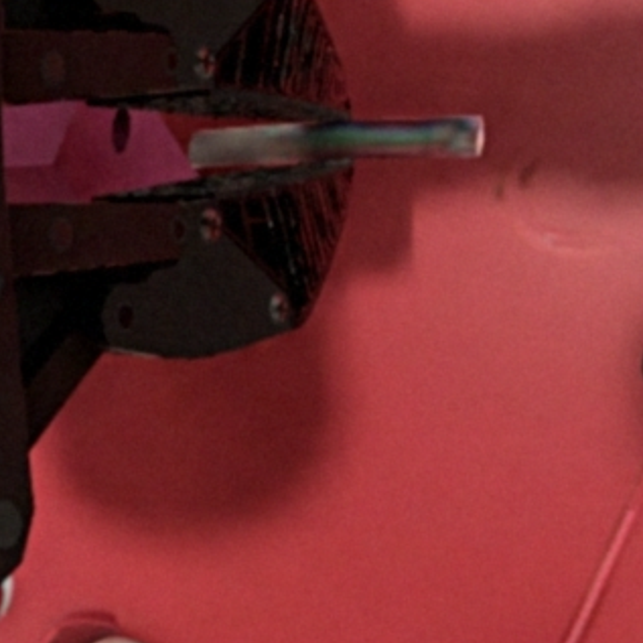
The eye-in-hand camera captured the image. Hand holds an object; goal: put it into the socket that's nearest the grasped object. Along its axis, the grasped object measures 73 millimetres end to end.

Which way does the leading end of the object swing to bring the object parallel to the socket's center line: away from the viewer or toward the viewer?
Toward

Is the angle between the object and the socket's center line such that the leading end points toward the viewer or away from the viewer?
Away

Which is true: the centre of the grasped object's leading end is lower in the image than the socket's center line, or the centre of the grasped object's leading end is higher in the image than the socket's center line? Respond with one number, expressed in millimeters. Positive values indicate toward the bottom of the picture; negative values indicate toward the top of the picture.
5

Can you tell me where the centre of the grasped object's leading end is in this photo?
[195, 149]

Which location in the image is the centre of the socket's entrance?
[121, 129]

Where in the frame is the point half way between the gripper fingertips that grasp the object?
[334, 140]

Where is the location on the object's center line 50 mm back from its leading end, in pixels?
[381, 140]

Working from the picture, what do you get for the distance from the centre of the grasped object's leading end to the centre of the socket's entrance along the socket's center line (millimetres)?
23 mm

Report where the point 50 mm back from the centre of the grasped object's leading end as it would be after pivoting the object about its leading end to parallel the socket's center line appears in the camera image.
[390, 143]

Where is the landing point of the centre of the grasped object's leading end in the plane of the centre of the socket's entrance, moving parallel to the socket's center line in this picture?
[118, 151]
